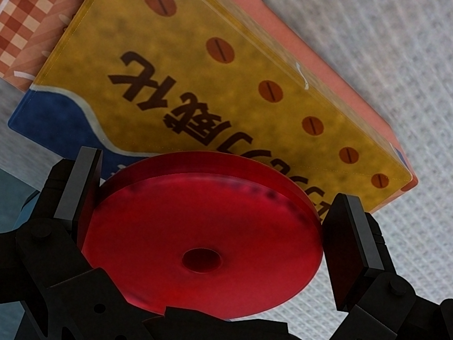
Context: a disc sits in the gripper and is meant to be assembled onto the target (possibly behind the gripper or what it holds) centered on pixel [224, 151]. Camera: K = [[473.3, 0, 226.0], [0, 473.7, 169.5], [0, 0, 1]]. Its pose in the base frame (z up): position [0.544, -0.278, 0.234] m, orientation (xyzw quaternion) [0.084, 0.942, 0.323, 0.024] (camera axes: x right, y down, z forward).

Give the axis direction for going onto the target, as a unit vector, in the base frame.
[0.00, 0.00, -1.00]

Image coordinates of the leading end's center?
[203, 235]

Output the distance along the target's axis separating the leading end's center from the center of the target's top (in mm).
24.6

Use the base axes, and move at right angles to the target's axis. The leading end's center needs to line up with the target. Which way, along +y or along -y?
-y

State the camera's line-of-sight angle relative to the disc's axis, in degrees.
51

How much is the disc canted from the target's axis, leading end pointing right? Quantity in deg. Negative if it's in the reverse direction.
1

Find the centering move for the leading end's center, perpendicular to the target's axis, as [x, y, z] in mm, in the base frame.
[-13.0, -22.3, 0.0]

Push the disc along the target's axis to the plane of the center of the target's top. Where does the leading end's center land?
[205, 195]

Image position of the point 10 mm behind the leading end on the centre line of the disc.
[202, 254]

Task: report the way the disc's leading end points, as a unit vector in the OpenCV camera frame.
[0.01, -0.68, 0.73]

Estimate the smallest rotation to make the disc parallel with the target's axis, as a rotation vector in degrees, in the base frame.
[5, -2, 0]

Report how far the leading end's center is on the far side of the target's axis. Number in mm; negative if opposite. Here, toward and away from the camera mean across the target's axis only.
24.4

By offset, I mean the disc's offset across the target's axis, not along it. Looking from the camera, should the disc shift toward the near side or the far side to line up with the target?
Near side

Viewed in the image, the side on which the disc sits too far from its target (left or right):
Left

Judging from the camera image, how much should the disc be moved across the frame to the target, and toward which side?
8.2 mm toward the right

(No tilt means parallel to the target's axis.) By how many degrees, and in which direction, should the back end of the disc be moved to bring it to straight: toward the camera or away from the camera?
5°, toward the camera

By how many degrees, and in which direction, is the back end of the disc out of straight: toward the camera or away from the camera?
5°, away from the camera

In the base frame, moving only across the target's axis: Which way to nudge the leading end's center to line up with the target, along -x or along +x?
-x
